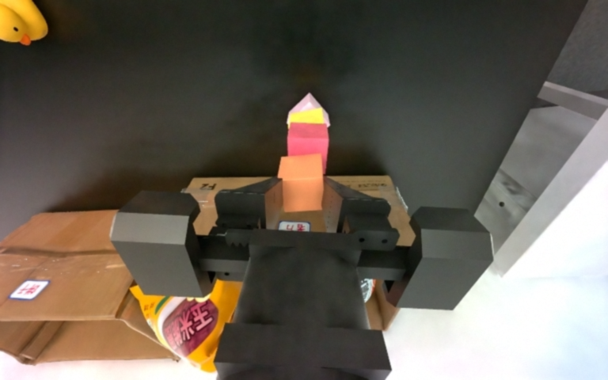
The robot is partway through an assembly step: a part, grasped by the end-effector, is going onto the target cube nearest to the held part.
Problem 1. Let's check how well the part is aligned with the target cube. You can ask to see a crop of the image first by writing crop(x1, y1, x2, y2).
crop(260, 110, 370, 220)
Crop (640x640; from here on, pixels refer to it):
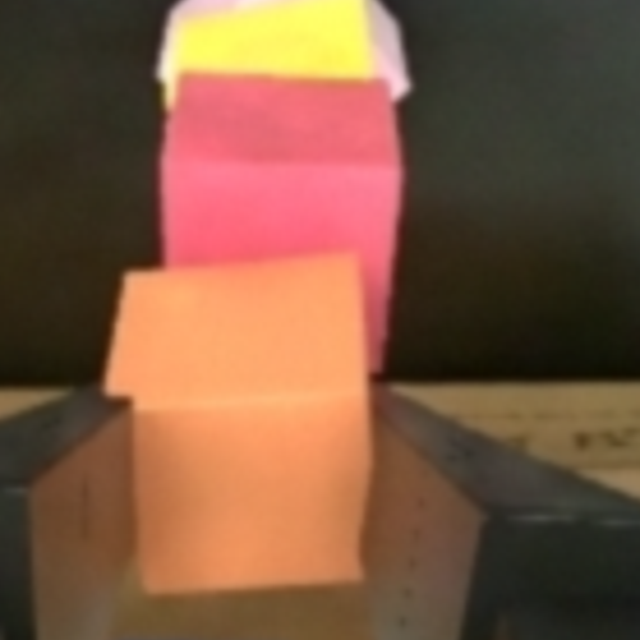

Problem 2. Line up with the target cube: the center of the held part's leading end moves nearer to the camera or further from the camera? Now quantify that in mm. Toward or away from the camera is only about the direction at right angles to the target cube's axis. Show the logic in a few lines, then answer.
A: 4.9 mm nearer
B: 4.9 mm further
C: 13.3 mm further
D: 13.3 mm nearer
Leading end at (255, 354), target cube at (278, 275)
Gap along the axis ≈ 2.1 mm
Pushed straight on, it lands at (255, 346)
Its miss has a component of 71.9 px further from the camera
Scale that way ≈ 5.42 px/mm
Offset = 71.9 / 5.42 = 13.3 mm
So: D

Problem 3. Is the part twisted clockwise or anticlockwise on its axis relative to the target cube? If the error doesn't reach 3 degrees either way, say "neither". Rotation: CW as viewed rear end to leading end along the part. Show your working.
Across its leading end, its midline runs from (146, 362) to (366, 344)
Matched to the target cube, that would run from (144, 349) to (365, 358)
So it's rolled about 9° anticlockwise
So: anticlockwise

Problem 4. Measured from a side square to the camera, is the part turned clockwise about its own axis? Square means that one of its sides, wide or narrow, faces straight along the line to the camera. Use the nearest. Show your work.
Across its leading end, its midline runs from (146, 362) to (366, 344)
Square to the camera, that would run from (144, 348) to (365, 359)
So it's rolled about 9° anticlockwise
So: no

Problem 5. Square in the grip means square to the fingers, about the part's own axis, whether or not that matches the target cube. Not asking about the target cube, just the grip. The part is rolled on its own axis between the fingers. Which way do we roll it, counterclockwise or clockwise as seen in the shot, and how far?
Clockwise, 10°

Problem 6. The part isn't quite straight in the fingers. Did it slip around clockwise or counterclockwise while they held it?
It slipped around counterclockwise, 10 degrees.

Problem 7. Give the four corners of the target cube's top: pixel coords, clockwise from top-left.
(160, 159), (405, 169), (381, 377), (164, 369)

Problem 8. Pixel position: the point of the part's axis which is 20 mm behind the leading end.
(251, 433)

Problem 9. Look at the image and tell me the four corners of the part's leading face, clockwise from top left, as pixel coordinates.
(126, 269), (358, 249), (372, 430), (164, 446)

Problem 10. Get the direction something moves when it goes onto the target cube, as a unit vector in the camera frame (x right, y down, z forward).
[0.02, -0.63, 0.77]

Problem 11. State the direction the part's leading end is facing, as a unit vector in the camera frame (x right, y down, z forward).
[0.03, -0.65, 0.76]

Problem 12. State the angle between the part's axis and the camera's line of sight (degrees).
35

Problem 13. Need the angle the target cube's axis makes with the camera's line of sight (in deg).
31

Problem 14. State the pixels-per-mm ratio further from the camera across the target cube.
5.7

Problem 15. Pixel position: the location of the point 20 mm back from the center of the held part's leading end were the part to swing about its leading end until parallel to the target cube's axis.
(252, 431)
